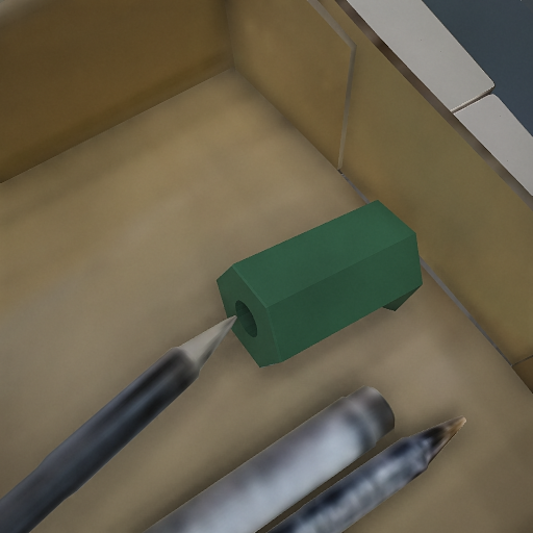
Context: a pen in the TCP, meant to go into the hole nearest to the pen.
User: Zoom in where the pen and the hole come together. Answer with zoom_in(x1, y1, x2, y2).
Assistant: zoom_in(110, 240, 310, 440)
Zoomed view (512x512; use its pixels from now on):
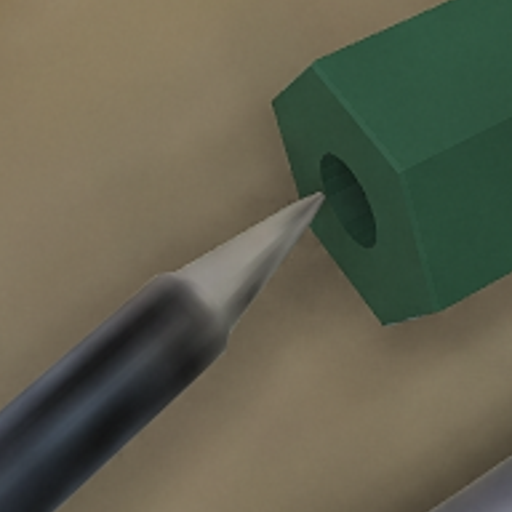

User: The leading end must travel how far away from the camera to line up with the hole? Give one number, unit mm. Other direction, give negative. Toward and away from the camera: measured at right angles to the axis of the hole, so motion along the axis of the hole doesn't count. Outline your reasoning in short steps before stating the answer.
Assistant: Leading end at x=321, y=195, hole at x=348, y=201
Gap along the axis ≈ 0.9 mm
Pushed straight in, it lands at x=328, y=192
Its miss has a component of 13.6 px farther from the camera
Scale that way ≈ 3.01 px/mm
Offset = 13.6 / 3.01 = 4.5 mm
Answer: -4.5

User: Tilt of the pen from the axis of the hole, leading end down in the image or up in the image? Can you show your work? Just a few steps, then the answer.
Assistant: Leading end at x=321, y=195
30 mm back along its center line: x=123, y=374
If it were straight, that would be at x=77, y=316
The difference has a component of 71.9 px down in the image
At about 9.7 px/mm, that's 71.9 / 9.7 = 7.4 mm
Its back end leans asin(7.4 / 30) = 14° that way, so its leading end points up in the image
Answer: up

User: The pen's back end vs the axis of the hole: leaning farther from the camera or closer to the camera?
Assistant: closer
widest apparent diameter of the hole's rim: 105 px
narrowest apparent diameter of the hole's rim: 36 px
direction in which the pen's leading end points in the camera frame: [0.65, -0.56, 0.52]
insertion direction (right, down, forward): [0.83, -0.38, 0.41]
